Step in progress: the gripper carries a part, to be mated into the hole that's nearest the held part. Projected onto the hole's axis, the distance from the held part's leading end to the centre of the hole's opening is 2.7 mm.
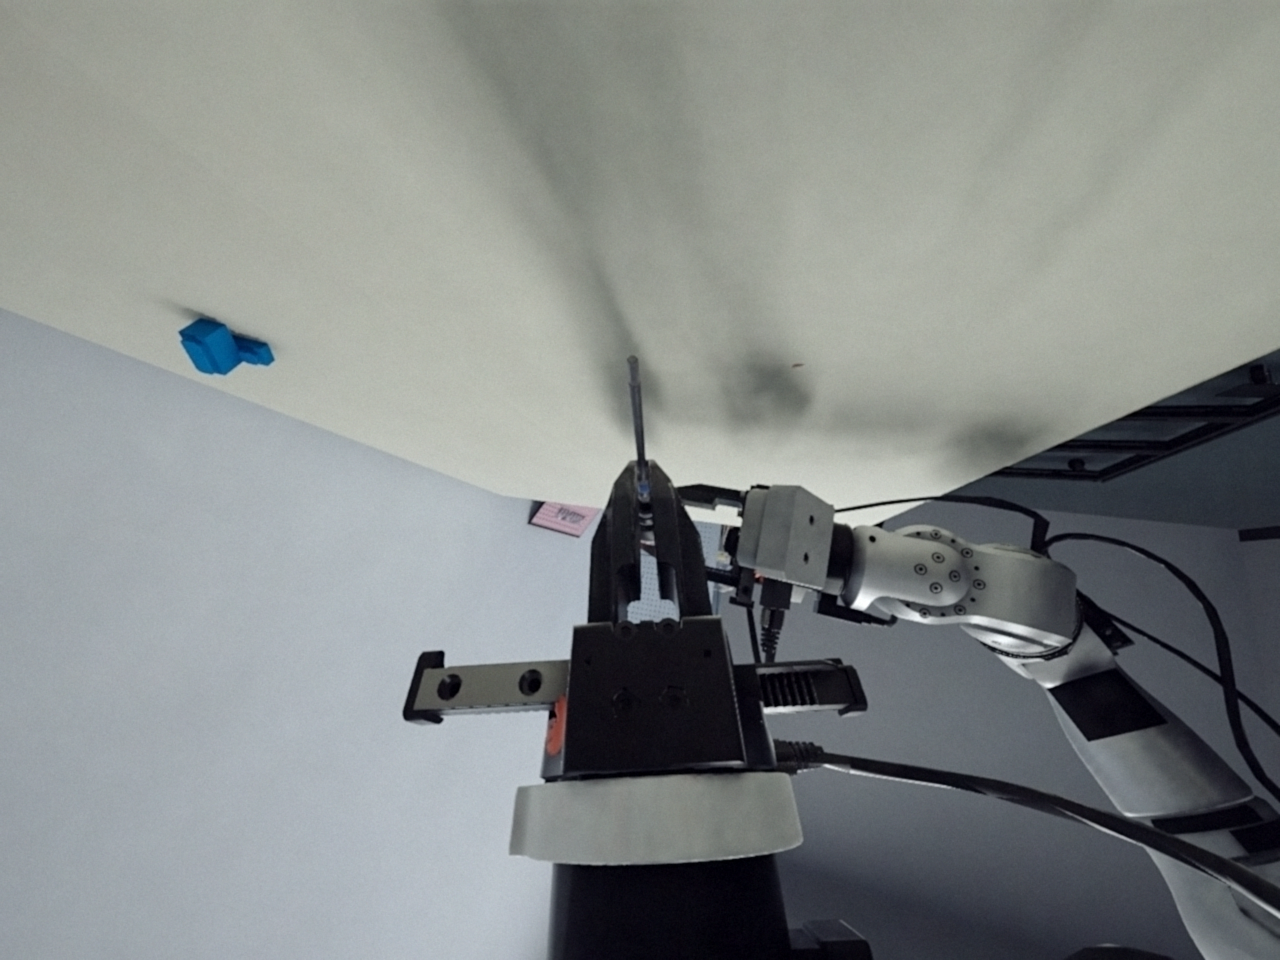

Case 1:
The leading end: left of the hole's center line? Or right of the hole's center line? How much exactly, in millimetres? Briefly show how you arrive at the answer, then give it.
Leading end at (644, 495), hole at (645, 505)
Gap along the axis ≈ 2.7 mm
Pushed straight in, it lands at (644, 496)
Its miss has a component of 0.7 px left
Scale that way ≈ 2.01 px/mm
Offset = 0.7 / 2.01 = 0.3 mm
Answer: 0.3 mm left
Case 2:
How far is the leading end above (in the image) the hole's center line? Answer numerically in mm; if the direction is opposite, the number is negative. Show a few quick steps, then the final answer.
Leading end at (644, 495), hole at (645, 505)
Gap along the axis ≈ 2.7 mm
Pushed straight in, it lands at (644, 496)
Its miss has a component of 8.4 px up in the image
Scale that way ≈ 1.99 px/mm
Offset = 8.4 / 1.99 = 4.2 mm
Answer: 4.2
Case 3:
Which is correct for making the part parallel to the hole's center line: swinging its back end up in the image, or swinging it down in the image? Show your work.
Leading end at (644, 495)
50 mm back along its center line: (640, 448)
If it were straight, that would be at (642, 477)
The difference has a component of 29.1 px up in the image
At about 2.63 px/mm, that's 29.1 / 2.63 = 11.1 mm
Its back end leans asin(11.1 / 50) = 13° that way, so its leading end points down in the image
Answer: down
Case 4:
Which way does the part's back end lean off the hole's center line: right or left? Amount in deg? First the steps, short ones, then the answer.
Leading end at (644, 495)
50 mm back along its center line: (640, 448)
If it were straight, that would be at (642, 477)
The difference has a component of 1.8 px left
At about 2.69 px/mm, that's 1.8 / 2.69 = 0.7 mm
Its back end leans asin(0.7 / 50) = 1° that way, so its leading end points right
Answer: 1° left
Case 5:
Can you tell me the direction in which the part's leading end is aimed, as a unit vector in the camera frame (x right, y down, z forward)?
[0.04, 0.39, 0.92]
